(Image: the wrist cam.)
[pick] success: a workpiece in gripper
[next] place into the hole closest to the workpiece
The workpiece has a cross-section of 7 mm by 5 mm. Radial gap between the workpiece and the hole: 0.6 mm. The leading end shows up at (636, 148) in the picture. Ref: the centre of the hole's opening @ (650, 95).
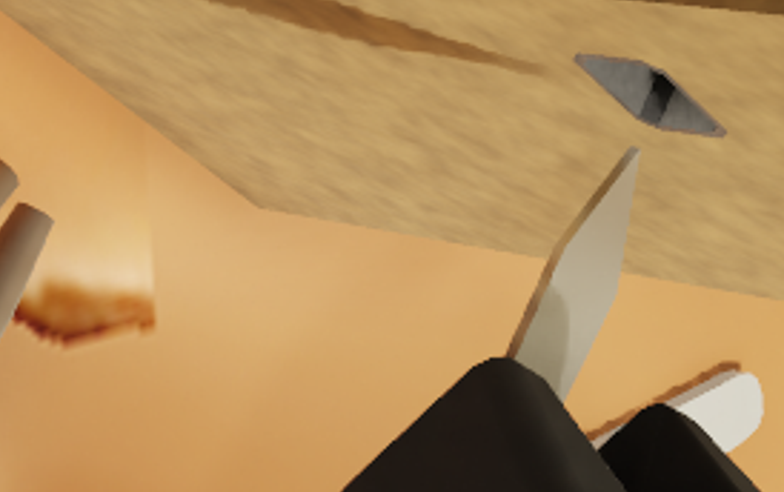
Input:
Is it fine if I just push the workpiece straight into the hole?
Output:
Yes. It's lined up and straight, so push it straight in.
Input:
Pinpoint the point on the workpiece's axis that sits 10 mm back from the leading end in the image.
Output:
(568, 298)
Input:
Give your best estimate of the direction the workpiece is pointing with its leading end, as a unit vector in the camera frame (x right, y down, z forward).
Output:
[0.38, -0.83, 0.41]
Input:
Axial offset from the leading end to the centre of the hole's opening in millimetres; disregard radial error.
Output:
3.2 mm
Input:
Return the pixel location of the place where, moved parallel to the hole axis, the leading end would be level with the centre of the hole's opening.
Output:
(656, 100)
